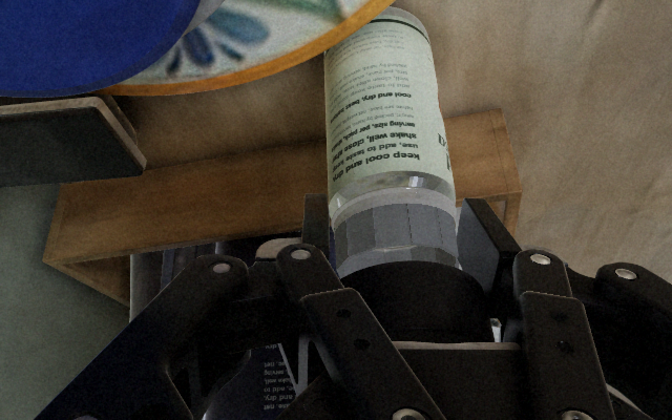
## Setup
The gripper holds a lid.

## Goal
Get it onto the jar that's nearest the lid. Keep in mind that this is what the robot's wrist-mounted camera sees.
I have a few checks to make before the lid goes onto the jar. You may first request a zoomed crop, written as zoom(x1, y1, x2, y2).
zoom(270, 80, 590, 400)
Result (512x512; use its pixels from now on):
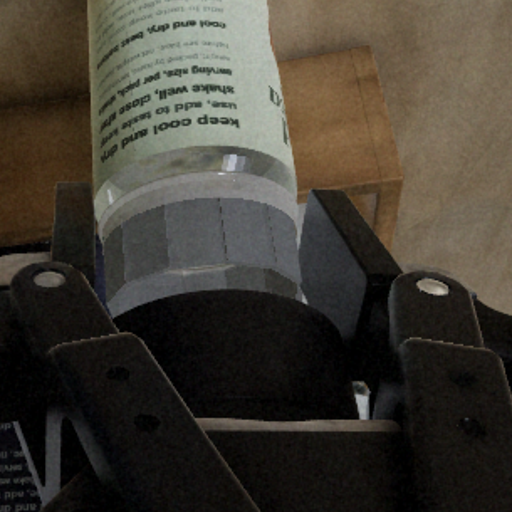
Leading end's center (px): [209, 364]
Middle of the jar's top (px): [206, 302]
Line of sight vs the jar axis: 68°
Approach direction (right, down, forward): [-0.05, -0.88, 0.48]
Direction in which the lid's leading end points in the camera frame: [-0.02, -0.76, 0.65]
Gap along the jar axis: 20 mm
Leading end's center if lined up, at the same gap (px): [216, 394]
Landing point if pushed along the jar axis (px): [198, 264]
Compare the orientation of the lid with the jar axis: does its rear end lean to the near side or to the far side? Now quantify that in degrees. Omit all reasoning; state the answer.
12° to the near side
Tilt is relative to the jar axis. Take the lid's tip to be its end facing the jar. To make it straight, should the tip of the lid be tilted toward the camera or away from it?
The tip should be tilted 12° toward the camera.
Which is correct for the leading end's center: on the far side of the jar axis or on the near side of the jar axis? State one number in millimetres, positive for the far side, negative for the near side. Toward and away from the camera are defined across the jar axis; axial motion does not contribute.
-20
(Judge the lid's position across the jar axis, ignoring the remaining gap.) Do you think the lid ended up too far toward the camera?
Yes
